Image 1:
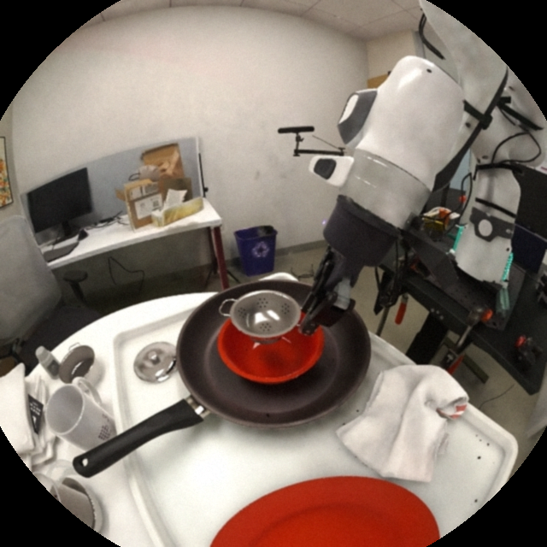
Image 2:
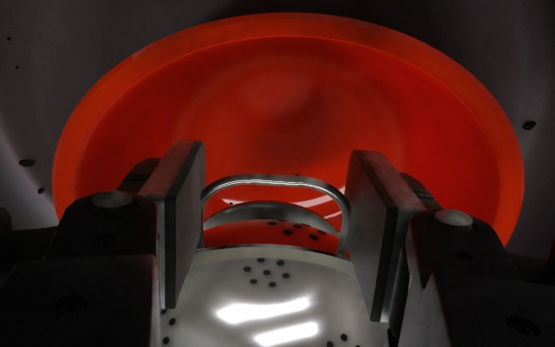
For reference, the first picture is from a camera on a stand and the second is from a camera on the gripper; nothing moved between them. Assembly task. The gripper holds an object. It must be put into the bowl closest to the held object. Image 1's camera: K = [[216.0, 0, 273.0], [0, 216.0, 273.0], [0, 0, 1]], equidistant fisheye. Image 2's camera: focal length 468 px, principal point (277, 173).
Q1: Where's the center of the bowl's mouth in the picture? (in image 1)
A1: (270, 335)
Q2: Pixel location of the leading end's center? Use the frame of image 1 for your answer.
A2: (265, 330)
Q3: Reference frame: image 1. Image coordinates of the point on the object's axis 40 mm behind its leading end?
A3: (265, 310)
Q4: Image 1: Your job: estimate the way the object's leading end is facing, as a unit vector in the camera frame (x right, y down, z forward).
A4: [0.00, 0.85, 0.52]
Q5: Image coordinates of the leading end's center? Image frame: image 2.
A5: (267, 257)
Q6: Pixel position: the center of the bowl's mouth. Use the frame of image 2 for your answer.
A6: (286, 234)
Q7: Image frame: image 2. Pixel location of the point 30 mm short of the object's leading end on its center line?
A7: (264, 330)
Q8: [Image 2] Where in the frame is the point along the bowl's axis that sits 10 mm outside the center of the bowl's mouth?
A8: (286, 255)
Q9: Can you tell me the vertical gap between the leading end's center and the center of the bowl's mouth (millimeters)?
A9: 3.9 mm
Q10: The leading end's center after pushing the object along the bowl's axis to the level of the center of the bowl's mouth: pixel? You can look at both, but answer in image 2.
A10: (267, 249)
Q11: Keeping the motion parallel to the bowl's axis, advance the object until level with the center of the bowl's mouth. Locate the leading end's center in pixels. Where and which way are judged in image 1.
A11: (265, 332)
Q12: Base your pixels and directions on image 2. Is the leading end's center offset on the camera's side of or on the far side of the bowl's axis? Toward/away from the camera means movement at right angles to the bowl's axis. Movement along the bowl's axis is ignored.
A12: far side
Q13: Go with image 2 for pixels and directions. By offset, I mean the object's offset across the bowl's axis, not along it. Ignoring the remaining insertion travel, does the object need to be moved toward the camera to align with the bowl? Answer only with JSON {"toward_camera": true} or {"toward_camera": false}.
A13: {"toward_camera": true}
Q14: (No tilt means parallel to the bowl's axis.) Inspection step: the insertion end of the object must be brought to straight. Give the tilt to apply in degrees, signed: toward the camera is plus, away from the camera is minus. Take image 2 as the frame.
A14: 2°
